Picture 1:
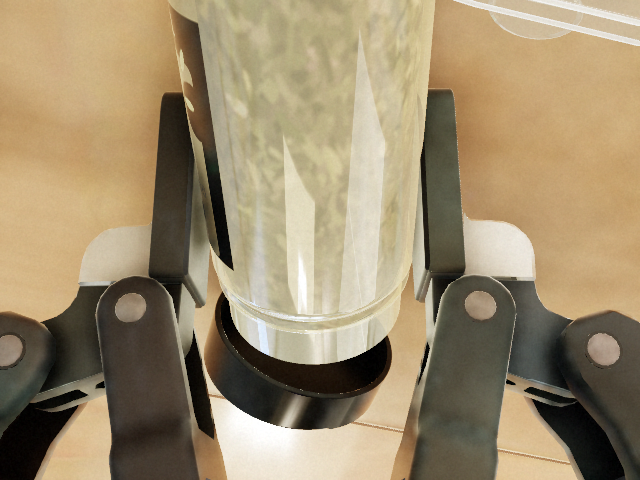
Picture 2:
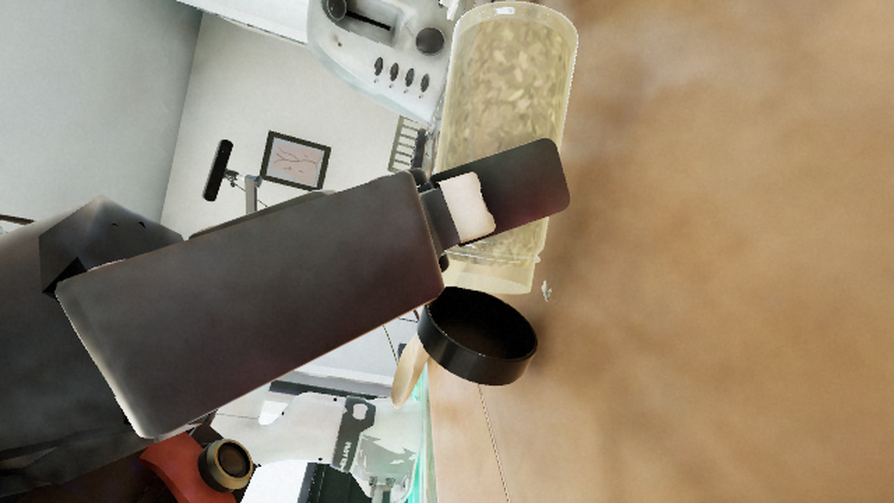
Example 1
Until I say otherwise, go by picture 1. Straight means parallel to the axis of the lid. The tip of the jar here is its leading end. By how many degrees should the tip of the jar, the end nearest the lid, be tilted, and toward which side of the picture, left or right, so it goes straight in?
17.0° to the left

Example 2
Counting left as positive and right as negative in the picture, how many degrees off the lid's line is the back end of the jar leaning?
17.0°

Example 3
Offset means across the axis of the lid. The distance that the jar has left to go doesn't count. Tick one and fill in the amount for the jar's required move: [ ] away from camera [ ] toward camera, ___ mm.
Away from camera, 6.7 mm

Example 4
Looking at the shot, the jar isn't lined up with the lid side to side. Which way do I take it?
Right

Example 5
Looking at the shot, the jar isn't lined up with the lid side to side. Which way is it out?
Left

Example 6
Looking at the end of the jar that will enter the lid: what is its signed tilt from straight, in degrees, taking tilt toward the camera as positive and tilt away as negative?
-12.1°
